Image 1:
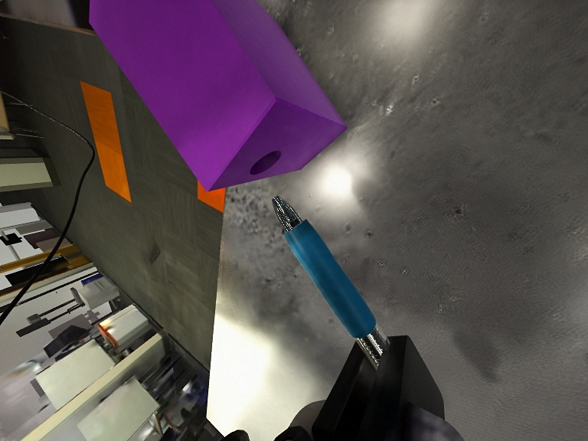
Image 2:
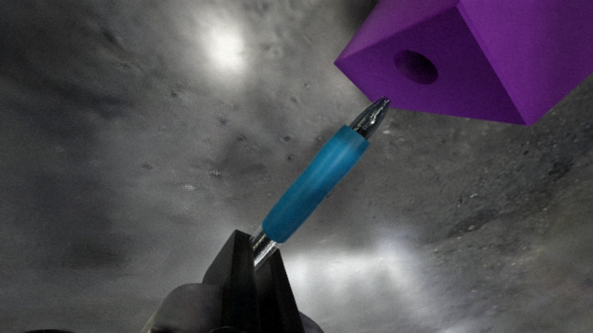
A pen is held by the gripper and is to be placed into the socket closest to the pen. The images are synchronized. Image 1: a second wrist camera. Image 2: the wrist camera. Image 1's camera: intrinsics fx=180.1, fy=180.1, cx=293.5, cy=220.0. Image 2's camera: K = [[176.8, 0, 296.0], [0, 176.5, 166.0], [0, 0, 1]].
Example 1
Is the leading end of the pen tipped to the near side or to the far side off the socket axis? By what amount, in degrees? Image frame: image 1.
1° to the far side

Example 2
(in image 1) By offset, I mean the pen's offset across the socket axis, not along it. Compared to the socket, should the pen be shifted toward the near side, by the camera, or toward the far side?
Toward the far side, 2 mm.

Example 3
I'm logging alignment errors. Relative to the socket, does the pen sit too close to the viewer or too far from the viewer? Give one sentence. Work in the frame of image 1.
It sits too close to the viewer.

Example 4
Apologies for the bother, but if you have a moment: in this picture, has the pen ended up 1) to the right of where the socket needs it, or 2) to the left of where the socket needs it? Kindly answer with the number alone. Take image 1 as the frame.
2
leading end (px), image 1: (274, 197)
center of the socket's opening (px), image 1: (266, 163)
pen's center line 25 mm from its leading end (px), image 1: (315, 256)
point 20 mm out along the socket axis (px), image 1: (297, 209)
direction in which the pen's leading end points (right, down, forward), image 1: [-0.56, -0.83, -0.01]
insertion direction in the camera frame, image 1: [-0.56, -0.83, -0.02]
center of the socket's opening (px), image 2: (414, 68)
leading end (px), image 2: (386, 99)
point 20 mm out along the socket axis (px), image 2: (365, 124)
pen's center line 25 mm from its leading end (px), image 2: (328, 167)
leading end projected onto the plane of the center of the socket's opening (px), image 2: (420, 60)
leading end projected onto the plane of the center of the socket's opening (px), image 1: (254, 168)
